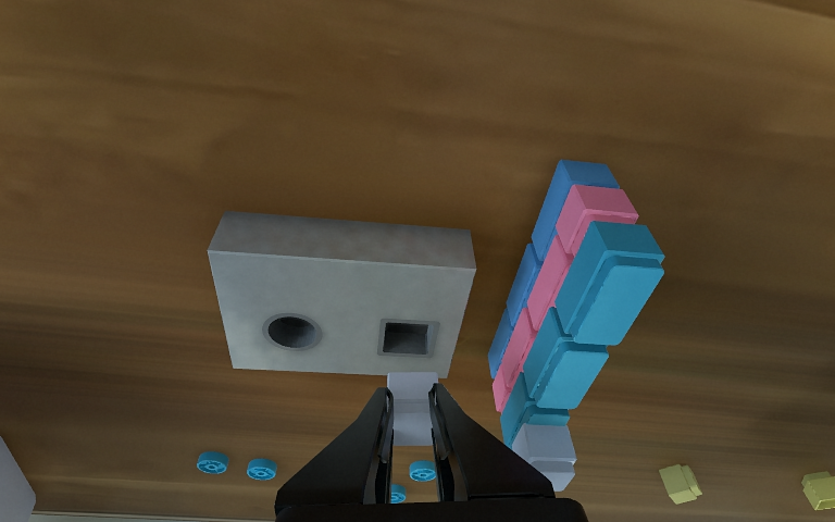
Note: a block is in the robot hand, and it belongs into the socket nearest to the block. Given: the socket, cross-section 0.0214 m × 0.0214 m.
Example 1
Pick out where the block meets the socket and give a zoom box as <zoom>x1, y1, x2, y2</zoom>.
<zoom>320, 290, 500, 470</zoom>
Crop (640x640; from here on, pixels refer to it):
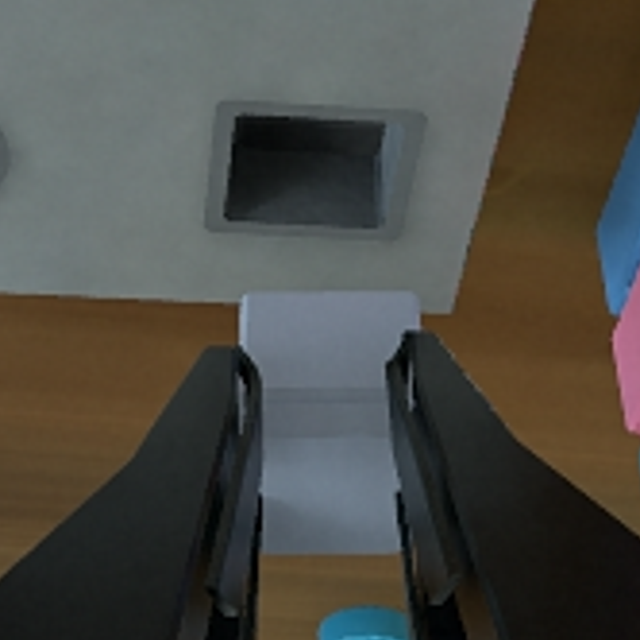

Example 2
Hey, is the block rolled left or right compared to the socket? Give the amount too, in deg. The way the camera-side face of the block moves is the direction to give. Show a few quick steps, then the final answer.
Across its leading end, its midline runs from (242, 359) to (415, 357)
Matched to the socket, that would run from (242, 352) to (414, 364)
So it's rolled about 6° left
Answer: left, 6 degrees

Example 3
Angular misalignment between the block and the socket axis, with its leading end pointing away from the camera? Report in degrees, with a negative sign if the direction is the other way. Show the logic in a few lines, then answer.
If it were straight, the block would be seen about 57° from end-on
It's seen about 43° from end-on
Its tail end leans 57 - 43 = 14° towards the camera, so its leading end points away from the camera
Answer: 14

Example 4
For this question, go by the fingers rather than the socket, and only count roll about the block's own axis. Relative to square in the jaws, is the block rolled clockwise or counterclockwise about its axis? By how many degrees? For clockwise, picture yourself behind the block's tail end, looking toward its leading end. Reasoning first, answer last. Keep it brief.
Across its leading end, its midline runs from (242, 359) to (415, 357)
Square in the fingers, that would run from (242, 361) to (415, 355)
So it's rolled about 2° clockwise
Answer: clockwise, 2 degrees
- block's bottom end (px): (328, 358)
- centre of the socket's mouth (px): (312, 173)
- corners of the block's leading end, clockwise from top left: (241, 291), (418, 289), (412, 422), (243, 424)
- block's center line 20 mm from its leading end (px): (332, 491)
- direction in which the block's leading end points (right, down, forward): [-0.03, -0.46, 0.89]

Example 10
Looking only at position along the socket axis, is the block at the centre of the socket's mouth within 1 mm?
no
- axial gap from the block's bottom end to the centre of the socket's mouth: 28.4 mm
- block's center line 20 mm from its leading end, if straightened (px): (332, 520)
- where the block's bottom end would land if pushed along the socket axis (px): (324, 165)
